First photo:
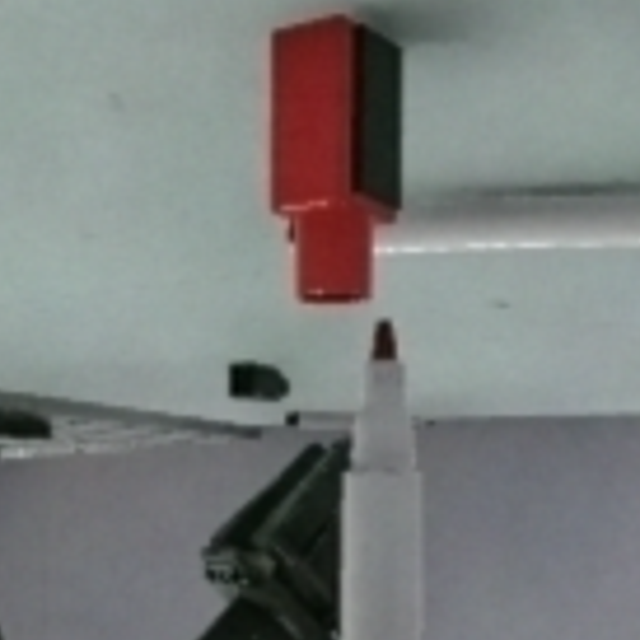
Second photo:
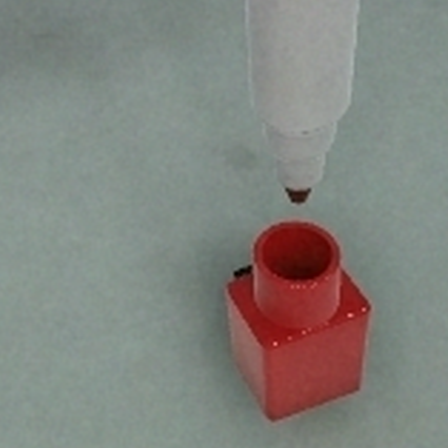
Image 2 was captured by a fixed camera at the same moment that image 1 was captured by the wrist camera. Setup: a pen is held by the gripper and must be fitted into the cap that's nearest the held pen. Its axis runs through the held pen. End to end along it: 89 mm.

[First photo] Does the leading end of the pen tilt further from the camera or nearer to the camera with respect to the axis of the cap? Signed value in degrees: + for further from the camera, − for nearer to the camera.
-0.3
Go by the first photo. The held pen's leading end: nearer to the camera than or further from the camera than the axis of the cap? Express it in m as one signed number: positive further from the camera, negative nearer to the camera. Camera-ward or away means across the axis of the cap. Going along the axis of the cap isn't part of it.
0.0000
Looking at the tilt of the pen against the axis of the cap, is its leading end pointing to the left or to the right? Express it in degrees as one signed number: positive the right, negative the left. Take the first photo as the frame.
+0.8
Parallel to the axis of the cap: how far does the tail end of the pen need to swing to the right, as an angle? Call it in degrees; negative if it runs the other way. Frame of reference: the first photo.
+0.8
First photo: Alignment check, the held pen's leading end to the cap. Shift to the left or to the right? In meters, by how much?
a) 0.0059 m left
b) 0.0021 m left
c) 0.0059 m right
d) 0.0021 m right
a
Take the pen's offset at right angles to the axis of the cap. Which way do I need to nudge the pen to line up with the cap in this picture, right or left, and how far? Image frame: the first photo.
Left, 5.9 mm
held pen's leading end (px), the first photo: x=384, y=319
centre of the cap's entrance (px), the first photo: x=333, y=298
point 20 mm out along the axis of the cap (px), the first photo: x=334, y=467
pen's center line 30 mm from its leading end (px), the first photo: x=382, y=574
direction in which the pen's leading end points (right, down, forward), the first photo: [0.01, -1.00, -0.07]
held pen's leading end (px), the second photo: x=297, y=199
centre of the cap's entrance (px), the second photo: x=296, y=253
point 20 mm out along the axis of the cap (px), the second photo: x=296, y=146
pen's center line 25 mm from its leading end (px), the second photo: x=300, y=52
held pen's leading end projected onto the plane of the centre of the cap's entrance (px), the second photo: x=297, y=210
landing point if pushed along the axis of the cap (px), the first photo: x=384, y=298
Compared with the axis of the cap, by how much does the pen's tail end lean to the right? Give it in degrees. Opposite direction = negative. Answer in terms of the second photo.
+0.3
